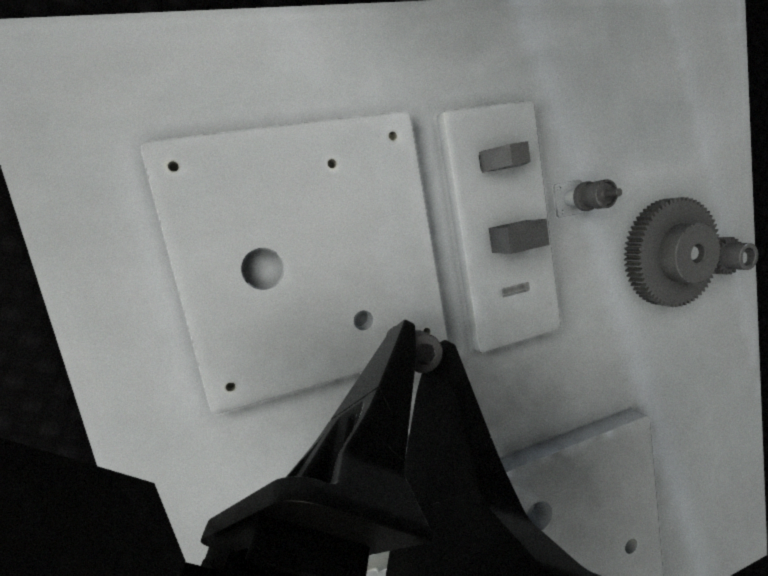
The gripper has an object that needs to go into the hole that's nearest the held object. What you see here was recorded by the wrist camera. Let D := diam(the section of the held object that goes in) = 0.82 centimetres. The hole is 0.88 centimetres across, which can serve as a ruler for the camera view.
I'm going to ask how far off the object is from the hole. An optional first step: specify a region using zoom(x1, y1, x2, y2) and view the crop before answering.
zoom(310, 280, 430, 400)
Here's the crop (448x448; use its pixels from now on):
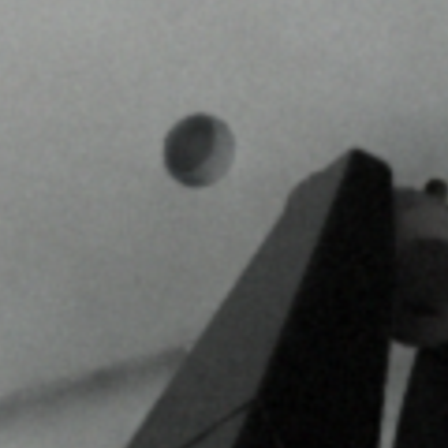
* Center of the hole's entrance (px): (200, 151)
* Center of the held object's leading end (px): (320, 209)
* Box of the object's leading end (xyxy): [282, 169, 358, 249]
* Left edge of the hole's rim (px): (164, 153)
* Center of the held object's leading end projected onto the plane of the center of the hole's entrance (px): (234, 155)
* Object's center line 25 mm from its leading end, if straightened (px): (415, 268)
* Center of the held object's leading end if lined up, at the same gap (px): (282, 204)

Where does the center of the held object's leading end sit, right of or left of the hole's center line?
Right

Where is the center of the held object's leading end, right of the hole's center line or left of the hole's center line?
Right

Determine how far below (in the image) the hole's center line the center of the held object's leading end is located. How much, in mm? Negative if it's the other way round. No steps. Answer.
1
